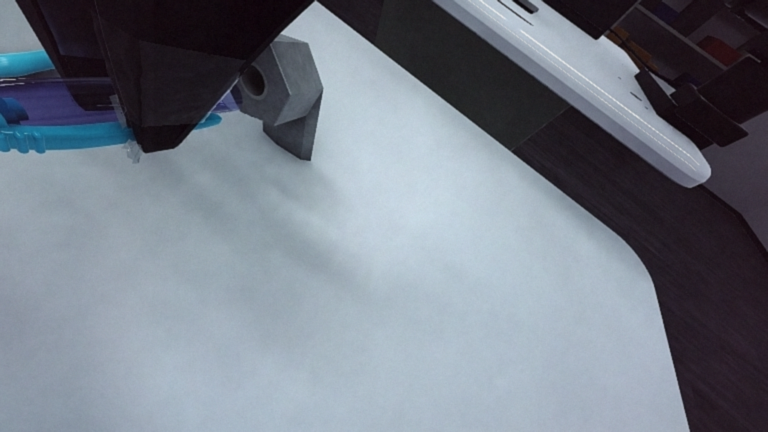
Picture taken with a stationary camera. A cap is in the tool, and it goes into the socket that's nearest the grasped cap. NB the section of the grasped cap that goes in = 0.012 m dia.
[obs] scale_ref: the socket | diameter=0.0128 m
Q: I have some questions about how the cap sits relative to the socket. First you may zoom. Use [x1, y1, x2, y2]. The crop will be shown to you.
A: [170, 50, 310, 190]
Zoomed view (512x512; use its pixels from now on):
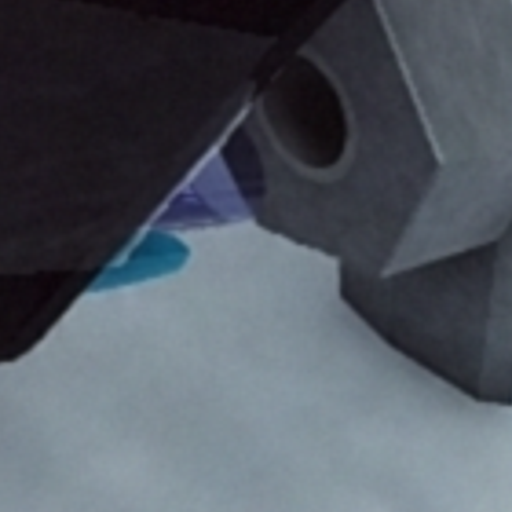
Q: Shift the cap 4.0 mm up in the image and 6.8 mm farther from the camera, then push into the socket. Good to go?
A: Not yet. Tilt the cap's tail end 3.6° down in the image and 2.2° farther from the camera, pivoting on its leading end. Then make that move, and push it straight in.
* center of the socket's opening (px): (303, 112)
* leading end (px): (219, 164)
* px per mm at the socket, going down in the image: 9.7
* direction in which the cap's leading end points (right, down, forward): [0.32, -0.47, 0.82]
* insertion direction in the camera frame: [0.35, -0.53, 0.77]
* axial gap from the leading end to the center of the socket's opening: 20.0 mm
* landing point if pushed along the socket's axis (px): (356, 143)
